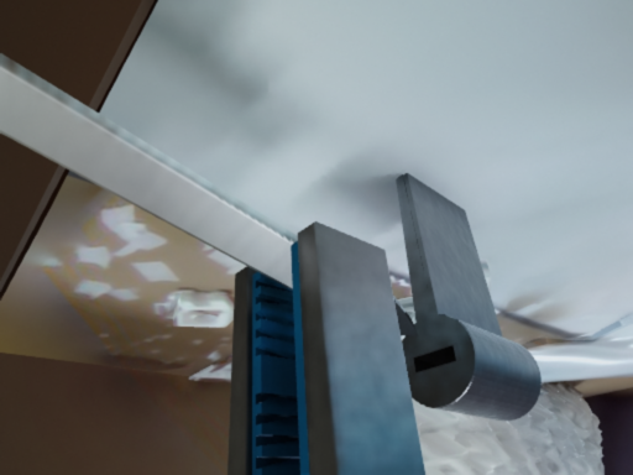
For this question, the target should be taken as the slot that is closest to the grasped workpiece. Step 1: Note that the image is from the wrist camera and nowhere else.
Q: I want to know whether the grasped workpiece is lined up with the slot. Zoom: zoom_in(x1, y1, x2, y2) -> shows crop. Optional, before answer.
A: zoom_in(360, 280, 520, 440)
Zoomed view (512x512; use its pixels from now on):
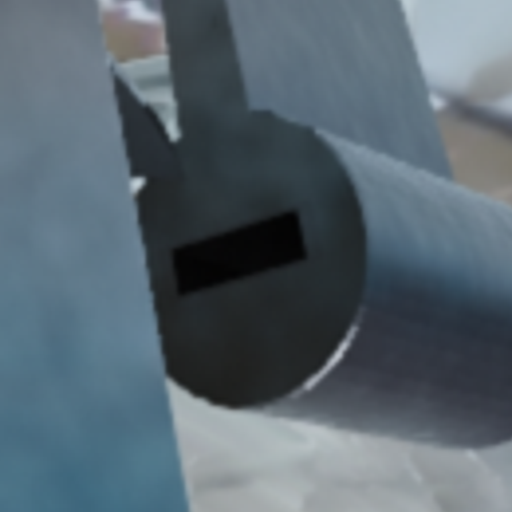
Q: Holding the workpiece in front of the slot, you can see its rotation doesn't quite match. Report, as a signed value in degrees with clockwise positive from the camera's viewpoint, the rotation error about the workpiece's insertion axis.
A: -17 degrees
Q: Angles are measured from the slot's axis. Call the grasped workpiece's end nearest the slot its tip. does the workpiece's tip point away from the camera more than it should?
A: no
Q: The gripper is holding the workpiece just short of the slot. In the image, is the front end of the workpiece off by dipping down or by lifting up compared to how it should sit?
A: down
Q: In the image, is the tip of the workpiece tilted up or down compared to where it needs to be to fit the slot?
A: down
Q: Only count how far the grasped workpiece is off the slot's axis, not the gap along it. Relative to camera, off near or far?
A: Near
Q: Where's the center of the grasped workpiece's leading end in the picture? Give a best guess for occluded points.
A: (187, 181)
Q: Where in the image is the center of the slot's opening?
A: (236, 254)
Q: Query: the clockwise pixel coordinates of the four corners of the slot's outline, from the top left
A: (171, 249), (297, 209), (307, 258), (178, 296)
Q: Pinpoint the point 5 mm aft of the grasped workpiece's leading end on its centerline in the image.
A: (150, 160)
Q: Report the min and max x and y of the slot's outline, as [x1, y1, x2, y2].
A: [171, 209, 307, 296]
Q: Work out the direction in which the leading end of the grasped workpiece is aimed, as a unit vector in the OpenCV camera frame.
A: [0.75, 0.47, 0.47]
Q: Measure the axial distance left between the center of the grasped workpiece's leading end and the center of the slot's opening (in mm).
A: 17.9 mm
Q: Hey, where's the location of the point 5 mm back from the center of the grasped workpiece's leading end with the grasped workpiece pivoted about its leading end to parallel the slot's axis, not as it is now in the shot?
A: (152, 170)
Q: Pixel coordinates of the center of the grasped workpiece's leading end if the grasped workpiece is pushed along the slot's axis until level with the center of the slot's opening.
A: (301, 219)
